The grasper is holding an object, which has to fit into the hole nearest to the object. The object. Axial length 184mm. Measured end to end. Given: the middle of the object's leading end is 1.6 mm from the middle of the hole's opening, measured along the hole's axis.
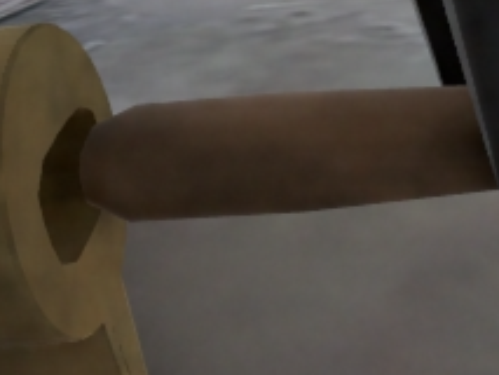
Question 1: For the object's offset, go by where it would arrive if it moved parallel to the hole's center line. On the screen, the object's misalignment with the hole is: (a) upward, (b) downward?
(a) upward
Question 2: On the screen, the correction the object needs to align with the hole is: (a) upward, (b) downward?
(b) downward
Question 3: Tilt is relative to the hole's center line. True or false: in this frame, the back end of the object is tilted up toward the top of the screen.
False
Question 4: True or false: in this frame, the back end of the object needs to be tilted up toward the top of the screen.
True
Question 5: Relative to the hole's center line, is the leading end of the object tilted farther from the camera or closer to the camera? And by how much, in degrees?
5 degrees closer
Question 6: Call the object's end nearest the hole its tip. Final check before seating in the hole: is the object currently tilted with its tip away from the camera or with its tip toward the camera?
It is tilted with its tip 5° toward the camera.
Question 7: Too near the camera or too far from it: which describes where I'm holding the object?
Too far from it.
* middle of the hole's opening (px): (78, 180)
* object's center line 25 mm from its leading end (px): (268, 151)
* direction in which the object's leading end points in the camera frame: [-0.99, 0.07, -0.11]
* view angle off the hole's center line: 70 degrees
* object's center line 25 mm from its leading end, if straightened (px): (267, 145)
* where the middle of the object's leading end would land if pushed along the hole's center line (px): (80, 164)
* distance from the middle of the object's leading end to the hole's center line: 3 mm
